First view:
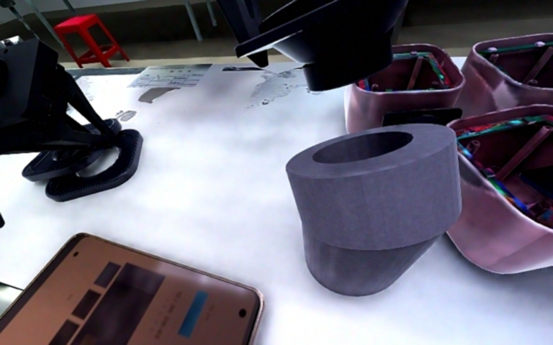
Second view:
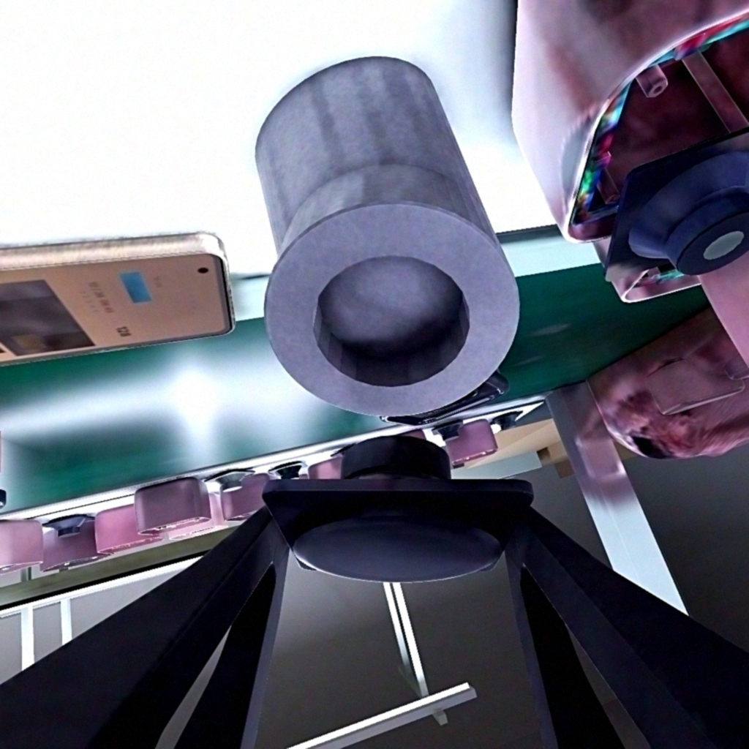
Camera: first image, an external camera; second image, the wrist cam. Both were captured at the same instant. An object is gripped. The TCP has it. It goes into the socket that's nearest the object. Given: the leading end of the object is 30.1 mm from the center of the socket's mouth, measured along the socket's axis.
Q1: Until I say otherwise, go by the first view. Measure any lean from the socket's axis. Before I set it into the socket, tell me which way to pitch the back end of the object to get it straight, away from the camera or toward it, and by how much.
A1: Away from the camera by 12°

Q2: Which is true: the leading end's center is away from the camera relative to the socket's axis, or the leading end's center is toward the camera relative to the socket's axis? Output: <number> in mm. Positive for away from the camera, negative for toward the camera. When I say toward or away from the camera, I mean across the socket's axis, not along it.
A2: -21

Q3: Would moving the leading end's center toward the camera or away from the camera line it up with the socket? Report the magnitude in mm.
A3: 21 mm away

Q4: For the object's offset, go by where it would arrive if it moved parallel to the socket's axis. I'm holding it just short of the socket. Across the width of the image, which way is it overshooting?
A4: To the right.

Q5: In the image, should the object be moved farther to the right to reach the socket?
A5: No
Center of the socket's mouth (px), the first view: (358,146)
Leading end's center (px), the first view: (348,76)
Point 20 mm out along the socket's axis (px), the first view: (349,102)
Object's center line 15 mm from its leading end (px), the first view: (338,27)
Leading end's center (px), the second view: (395,461)
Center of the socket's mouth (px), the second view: (390,328)
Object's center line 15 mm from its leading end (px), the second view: (396,517)
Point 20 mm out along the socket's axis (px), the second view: (392,373)
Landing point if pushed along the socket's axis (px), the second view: (393,384)
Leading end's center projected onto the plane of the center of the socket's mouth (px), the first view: (364,158)
